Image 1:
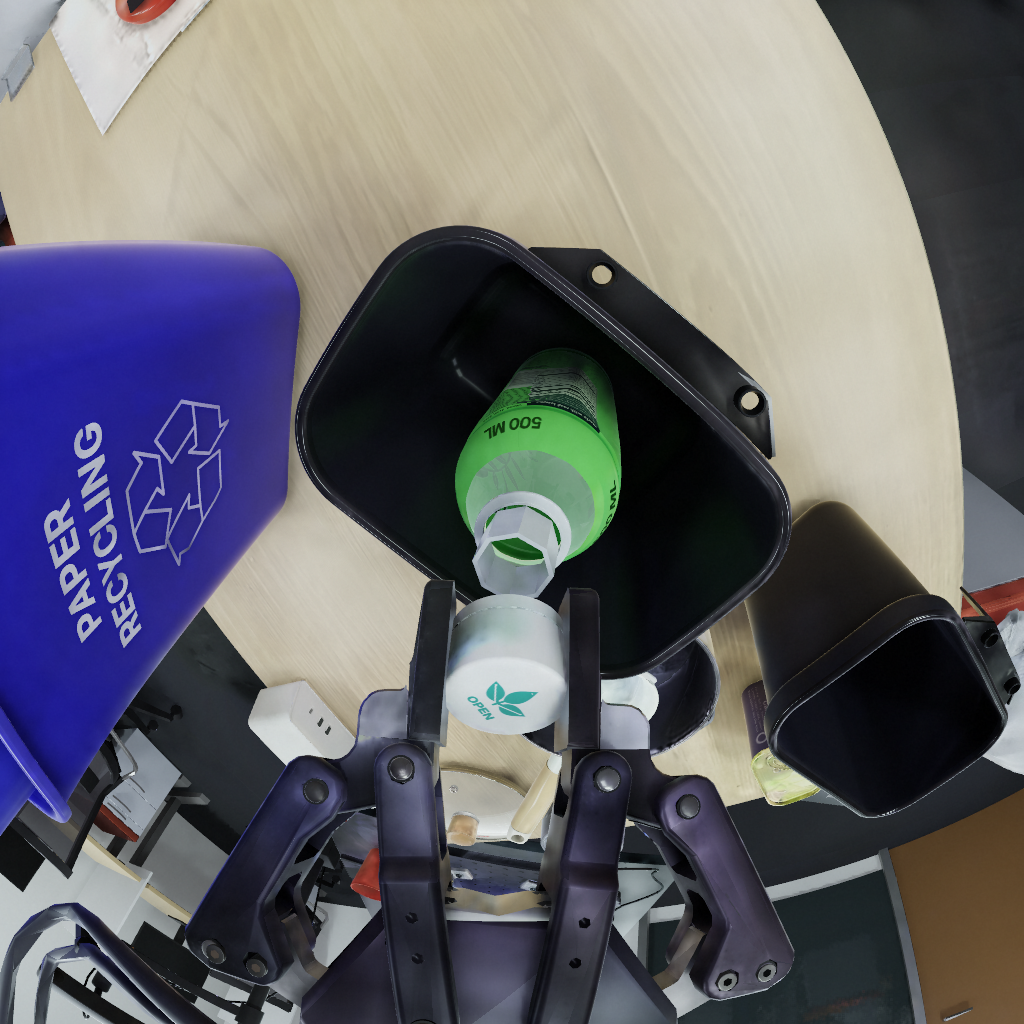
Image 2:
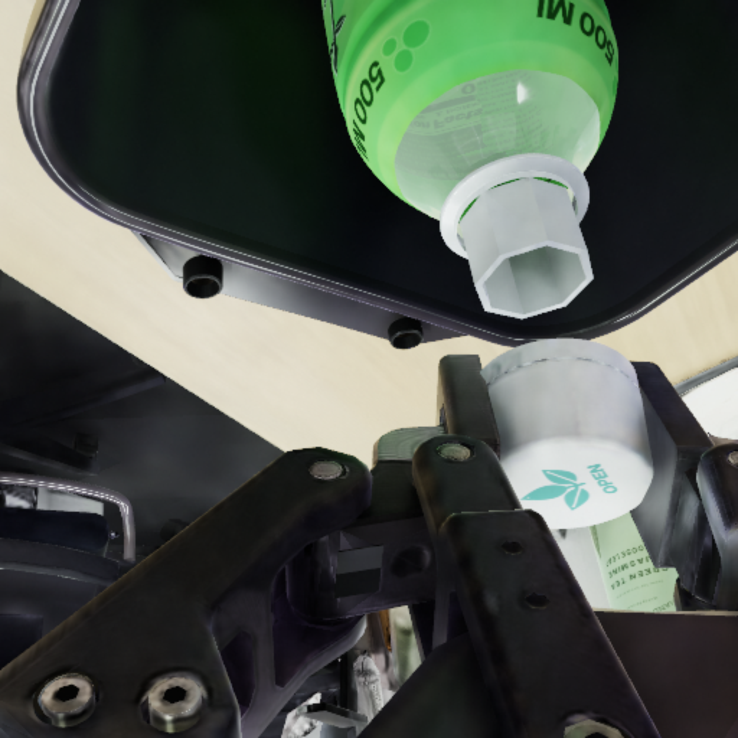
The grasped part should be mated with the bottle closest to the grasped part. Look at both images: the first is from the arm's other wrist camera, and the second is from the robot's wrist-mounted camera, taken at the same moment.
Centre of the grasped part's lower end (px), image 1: (507, 636)
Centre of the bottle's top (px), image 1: (512, 568)
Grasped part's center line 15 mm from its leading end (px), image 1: (506, 682)
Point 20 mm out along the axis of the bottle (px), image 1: (500, 609)
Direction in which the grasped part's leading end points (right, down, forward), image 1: [0.01, -0.54, 0.84]
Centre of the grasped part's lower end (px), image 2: (552, 389)
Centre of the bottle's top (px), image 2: (534, 281)
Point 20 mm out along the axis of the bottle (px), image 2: (558, 363)
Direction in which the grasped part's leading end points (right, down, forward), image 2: [0.03, -0.78, 0.62]
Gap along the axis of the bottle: 27.2 mm
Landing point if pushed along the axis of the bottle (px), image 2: (520, 274)
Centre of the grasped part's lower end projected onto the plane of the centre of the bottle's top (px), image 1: (523, 577)
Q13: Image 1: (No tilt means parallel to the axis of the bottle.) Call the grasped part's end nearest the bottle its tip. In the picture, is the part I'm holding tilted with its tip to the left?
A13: Yes
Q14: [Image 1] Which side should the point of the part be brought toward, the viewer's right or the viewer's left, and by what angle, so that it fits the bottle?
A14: The viewer's right, 9°
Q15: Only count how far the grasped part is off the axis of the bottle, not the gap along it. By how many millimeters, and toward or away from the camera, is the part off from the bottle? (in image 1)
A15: 2.2 mm away from the camera.
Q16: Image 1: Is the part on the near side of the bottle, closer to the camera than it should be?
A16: No
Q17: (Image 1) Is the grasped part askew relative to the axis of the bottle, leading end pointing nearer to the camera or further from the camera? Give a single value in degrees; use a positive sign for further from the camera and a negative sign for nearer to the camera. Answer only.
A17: -4
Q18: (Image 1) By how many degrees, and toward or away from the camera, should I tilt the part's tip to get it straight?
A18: 4 degrees, away from the camera.
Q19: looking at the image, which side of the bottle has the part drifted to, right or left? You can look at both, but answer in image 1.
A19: right
